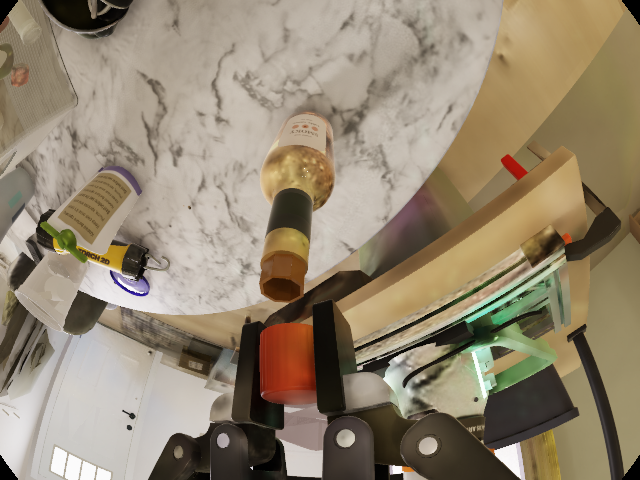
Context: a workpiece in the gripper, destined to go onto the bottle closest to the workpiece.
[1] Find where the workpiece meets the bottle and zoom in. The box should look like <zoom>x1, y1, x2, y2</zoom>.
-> <zoom>180, 180, 400, 400</zoom>
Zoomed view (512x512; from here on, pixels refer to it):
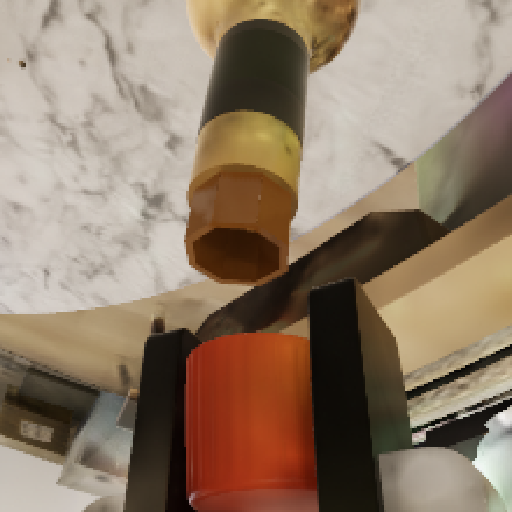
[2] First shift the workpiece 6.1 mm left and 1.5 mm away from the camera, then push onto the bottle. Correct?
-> Not yet. Swing the workpiece's tail end 3.2° left, pivoting on its leading end. Then make that move, and slide it straight on.
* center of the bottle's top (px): (237, 256)
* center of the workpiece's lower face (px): (265, 368)
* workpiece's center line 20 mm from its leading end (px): (265, 497)
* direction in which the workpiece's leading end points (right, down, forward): [-0.05, -0.67, 0.74]
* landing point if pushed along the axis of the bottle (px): (273, 254)
